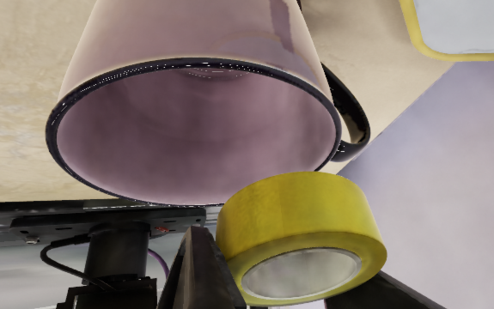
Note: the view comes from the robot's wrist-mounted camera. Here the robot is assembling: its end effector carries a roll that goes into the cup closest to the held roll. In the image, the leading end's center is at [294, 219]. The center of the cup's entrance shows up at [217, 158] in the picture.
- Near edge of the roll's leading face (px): [298, 170]
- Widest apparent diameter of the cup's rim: 277 px
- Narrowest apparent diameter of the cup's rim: 135 px
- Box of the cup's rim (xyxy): [57, 67, 334, 202]
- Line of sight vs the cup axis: 61 degrees
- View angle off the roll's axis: 60 degrees
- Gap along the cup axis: 25 mm
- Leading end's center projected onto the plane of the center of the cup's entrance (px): [281, 150]
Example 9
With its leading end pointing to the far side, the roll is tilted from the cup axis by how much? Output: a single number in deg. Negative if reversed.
15
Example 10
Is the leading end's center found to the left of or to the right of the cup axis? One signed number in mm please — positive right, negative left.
23
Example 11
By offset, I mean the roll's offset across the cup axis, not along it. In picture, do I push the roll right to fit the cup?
No
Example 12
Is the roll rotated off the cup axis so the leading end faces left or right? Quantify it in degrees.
Right, 3 degrees
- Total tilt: 15 degrees
